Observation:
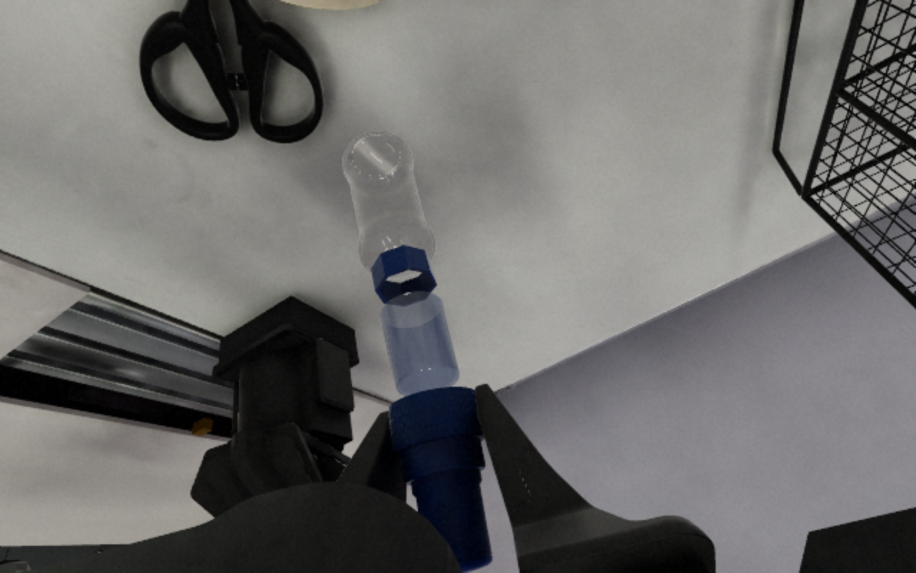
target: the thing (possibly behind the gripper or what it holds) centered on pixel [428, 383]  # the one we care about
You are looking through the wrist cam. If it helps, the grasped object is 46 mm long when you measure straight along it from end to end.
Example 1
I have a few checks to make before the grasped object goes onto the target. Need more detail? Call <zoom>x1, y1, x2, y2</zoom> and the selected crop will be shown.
<zoom>300, 283, 590, 573</zoom>
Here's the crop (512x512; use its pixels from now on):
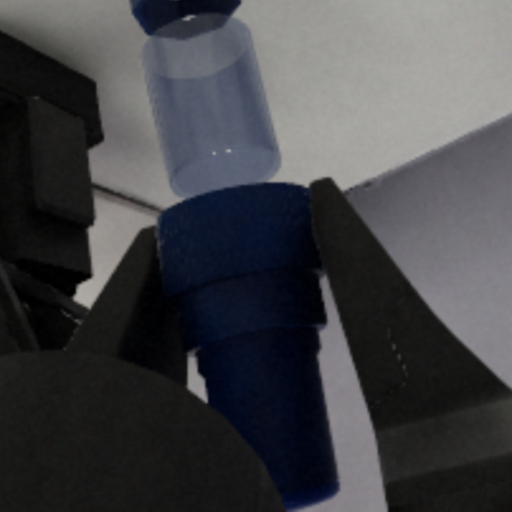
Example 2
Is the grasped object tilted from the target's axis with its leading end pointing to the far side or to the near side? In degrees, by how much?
7° to the near side
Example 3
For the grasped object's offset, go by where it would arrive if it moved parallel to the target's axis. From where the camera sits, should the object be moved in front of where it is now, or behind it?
in front
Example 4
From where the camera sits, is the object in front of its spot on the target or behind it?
behind
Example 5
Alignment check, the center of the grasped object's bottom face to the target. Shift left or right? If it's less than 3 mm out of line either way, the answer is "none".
none
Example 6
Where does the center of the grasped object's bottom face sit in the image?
[235, 208]
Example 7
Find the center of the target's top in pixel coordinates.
[226, 176]
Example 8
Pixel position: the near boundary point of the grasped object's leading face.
[229, 185]
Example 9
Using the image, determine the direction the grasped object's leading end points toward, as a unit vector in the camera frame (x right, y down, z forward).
[-0.19, -0.85, 0.49]
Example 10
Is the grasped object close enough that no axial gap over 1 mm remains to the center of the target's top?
no
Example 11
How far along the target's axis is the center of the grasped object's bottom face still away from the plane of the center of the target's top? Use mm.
5.5 mm
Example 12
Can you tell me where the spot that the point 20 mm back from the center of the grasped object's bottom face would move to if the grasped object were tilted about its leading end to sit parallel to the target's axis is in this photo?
[262, 323]
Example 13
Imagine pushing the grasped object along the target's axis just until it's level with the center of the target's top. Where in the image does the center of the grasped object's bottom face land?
[229, 180]
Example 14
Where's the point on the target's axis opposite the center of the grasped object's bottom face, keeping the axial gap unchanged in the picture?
[233, 205]
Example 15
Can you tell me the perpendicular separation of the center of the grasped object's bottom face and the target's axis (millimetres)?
1.6
